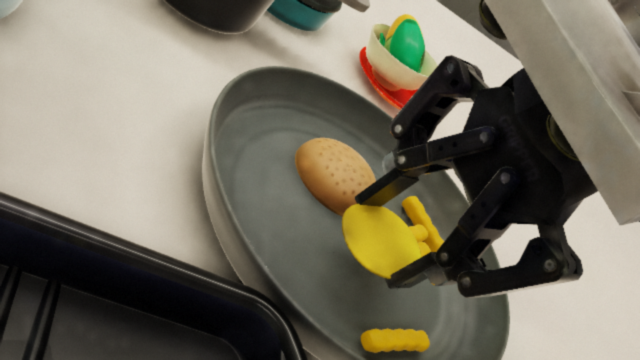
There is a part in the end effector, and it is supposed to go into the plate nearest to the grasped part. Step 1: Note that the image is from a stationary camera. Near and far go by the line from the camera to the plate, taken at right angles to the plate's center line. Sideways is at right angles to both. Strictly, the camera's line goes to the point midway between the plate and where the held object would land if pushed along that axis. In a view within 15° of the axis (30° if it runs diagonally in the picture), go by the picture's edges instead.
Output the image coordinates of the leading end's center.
(381, 241)
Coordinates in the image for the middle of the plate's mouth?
(375, 207)
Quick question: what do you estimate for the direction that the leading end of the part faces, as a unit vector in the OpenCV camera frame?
[-0.64, 0.54, 0.55]
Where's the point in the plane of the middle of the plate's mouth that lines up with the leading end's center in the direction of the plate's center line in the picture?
(379, 243)
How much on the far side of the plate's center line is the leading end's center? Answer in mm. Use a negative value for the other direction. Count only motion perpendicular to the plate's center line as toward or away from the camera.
-25.5
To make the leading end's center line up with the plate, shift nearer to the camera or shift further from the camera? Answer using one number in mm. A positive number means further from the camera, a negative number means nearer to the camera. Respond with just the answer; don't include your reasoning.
25.5
